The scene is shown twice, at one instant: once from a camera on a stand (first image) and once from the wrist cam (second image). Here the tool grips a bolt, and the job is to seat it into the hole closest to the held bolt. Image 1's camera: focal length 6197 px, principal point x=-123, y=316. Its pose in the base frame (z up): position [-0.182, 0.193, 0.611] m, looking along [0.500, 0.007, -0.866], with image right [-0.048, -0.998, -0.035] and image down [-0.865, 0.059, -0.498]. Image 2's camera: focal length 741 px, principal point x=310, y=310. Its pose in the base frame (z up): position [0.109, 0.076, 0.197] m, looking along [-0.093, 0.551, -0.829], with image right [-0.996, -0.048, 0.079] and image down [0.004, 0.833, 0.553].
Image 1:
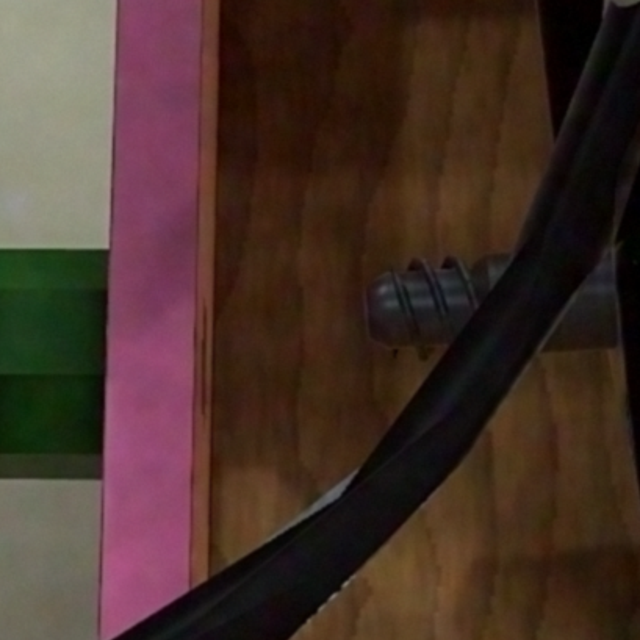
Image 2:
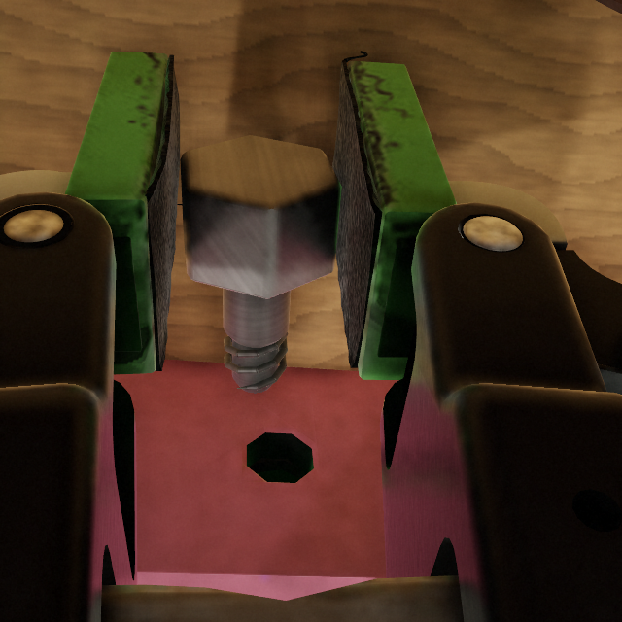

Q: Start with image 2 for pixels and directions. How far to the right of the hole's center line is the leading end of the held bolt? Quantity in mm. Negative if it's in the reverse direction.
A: -5.9
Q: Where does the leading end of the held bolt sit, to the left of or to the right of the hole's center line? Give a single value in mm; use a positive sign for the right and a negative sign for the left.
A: -5.9
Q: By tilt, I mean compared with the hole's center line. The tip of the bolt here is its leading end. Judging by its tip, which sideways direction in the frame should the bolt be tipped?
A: Left
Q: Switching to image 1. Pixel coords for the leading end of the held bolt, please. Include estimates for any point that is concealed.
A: x=366, y=312
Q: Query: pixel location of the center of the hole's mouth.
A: x=204, y=364
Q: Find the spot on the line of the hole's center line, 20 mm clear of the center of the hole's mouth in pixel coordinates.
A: x=419, y=365
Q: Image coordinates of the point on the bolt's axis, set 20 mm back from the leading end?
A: x=579, y=299
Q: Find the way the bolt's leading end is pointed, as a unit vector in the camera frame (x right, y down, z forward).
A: [-1.00, 0.06, 0.03]
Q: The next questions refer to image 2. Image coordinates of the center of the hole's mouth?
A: x=280, y=453
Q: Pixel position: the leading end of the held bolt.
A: x=254, y=383
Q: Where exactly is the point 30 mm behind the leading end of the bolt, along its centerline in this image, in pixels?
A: x=258, y=213
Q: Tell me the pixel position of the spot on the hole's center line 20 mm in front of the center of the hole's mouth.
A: x=295, y=363
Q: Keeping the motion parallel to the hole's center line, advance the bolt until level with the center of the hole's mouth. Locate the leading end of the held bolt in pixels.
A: x=246, y=450
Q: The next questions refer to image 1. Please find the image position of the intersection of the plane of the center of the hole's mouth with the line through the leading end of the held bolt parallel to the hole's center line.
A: x=205, y=311
